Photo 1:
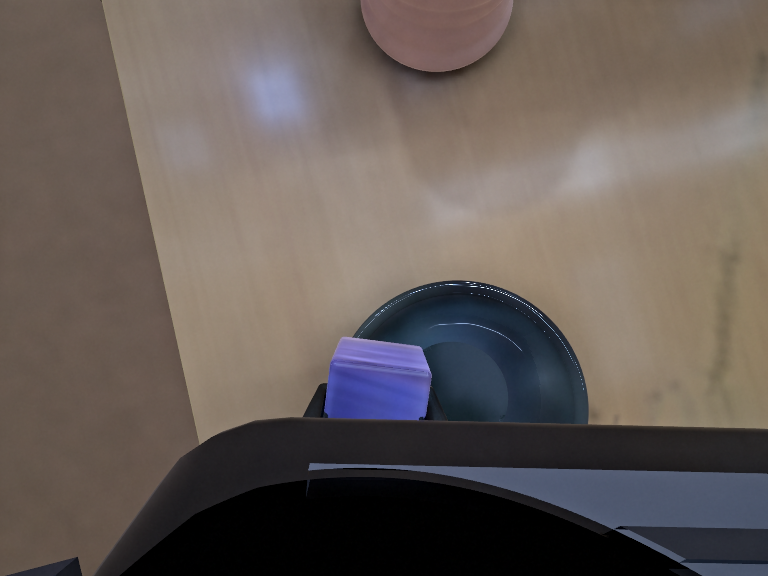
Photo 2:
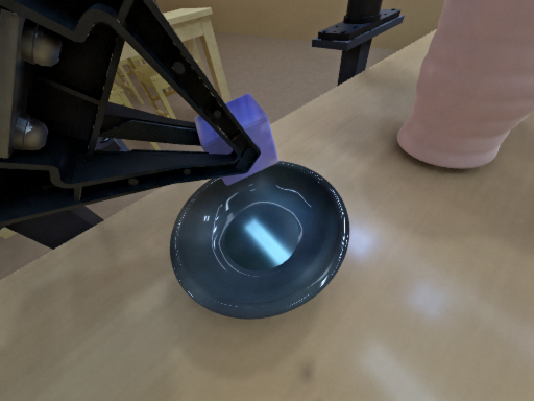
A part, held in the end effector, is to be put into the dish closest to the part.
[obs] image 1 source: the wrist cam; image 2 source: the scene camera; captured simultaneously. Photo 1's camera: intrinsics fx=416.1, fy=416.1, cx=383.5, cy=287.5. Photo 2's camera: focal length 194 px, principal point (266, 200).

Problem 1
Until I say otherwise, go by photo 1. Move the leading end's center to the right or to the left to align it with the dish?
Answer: right

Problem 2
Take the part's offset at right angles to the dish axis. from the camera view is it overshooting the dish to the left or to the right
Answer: to the left

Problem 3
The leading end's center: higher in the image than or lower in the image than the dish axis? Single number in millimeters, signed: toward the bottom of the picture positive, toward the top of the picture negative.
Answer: -11

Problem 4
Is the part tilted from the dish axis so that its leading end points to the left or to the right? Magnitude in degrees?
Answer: 1° left

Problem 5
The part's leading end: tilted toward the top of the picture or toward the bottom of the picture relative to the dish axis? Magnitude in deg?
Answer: 8° up

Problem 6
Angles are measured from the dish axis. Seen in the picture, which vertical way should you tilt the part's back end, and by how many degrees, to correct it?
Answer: Up, 8°

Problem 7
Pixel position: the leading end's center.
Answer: (375, 386)

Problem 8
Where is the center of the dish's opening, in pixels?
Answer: (458, 409)

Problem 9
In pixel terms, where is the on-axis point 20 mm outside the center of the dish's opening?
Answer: (469, 426)

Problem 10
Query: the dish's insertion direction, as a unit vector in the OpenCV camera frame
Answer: [0.02, 0.03, 1.00]

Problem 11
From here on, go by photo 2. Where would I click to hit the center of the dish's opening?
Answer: (255, 215)

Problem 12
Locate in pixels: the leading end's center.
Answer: (246, 160)

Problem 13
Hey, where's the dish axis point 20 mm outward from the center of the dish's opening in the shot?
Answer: (248, 190)

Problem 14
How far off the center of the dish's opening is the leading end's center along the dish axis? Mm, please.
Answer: 12 mm

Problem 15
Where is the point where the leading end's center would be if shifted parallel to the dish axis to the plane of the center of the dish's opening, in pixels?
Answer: (250, 175)

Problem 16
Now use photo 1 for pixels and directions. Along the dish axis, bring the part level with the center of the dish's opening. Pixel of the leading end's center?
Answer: (376, 379)

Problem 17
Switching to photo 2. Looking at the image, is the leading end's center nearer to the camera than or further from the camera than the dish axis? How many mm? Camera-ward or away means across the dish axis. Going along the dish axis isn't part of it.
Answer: 31 mm further
